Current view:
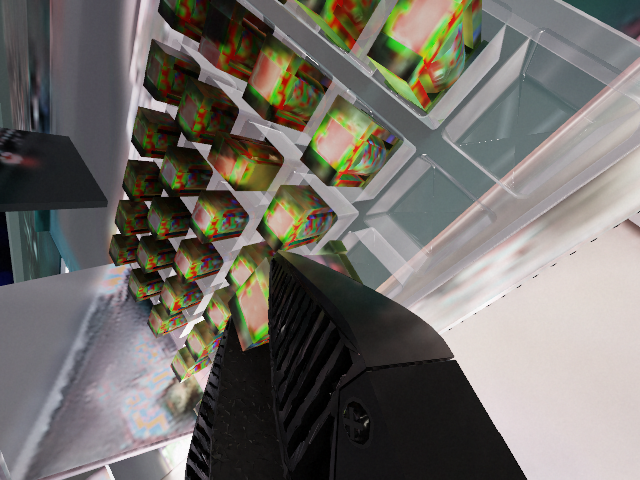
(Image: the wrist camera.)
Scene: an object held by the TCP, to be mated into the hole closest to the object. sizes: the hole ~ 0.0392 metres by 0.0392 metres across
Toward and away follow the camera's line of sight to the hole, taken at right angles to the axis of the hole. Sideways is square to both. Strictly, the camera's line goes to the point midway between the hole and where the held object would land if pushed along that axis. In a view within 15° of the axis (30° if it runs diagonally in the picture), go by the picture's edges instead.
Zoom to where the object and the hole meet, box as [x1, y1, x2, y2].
[210, 180, 430, 400]
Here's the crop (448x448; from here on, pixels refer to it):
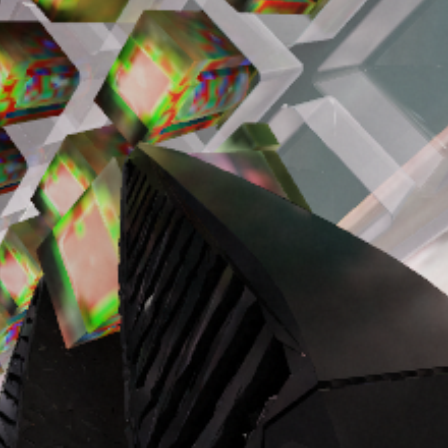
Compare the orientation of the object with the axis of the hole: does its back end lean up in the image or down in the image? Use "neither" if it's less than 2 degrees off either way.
Up
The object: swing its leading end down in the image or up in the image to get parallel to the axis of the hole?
Up
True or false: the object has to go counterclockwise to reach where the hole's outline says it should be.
True.
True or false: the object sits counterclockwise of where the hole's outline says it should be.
False.
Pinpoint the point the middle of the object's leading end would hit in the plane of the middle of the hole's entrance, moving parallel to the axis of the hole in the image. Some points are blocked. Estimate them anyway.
(290, 205)
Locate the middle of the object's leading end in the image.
(271, 218)
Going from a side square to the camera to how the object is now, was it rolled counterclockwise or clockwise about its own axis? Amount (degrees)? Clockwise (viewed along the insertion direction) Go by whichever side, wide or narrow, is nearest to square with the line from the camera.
21 degrees counterclockwise
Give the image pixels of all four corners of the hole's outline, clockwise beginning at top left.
(285, 100), (399, 223), (291, 305), (200, 192)
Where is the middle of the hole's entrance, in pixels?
(288, 206)
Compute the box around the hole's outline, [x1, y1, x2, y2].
[200, 100, 399, 305]
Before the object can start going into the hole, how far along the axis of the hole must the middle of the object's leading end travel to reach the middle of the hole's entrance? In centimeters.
1.06 cm
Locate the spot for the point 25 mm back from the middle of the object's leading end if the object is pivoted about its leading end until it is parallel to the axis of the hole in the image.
(216, 259)
